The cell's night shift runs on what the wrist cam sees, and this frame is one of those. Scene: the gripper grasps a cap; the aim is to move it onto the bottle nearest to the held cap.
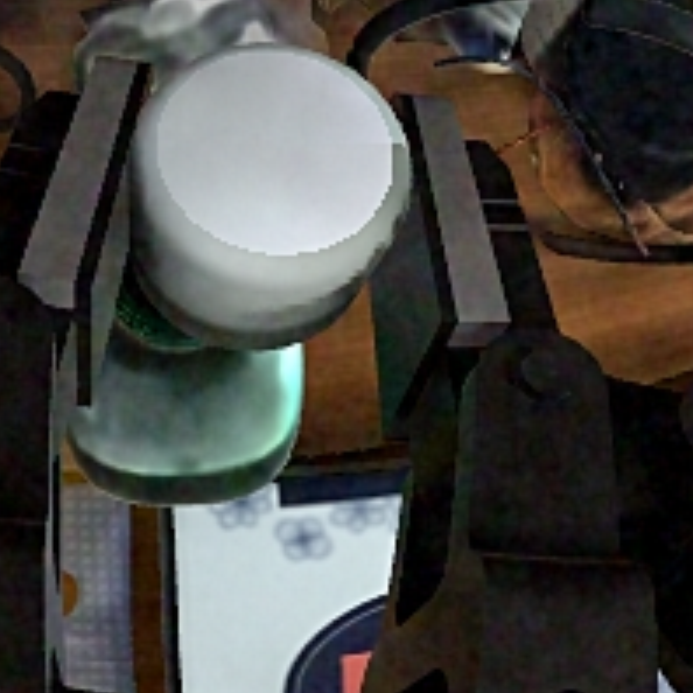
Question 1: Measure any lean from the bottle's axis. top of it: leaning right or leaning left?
right
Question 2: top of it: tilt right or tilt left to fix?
left
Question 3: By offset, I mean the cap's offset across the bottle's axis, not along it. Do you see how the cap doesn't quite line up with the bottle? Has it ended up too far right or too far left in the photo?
It's ended up too far right.
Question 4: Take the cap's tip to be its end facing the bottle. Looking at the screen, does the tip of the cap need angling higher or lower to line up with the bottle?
Higher
